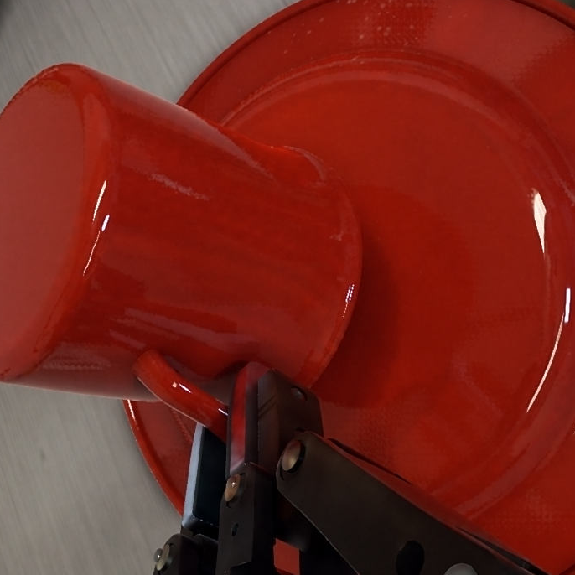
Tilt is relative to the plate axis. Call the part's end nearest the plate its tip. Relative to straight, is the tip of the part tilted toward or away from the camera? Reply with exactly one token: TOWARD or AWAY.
TOWARD
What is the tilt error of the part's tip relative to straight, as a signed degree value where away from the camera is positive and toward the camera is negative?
-14°
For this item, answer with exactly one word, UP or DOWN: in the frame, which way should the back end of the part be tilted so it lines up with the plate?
DOWN
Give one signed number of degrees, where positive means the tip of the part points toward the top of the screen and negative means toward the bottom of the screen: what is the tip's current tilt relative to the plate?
-6
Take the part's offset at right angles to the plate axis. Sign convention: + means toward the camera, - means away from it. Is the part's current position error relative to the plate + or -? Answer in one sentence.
The error is -.
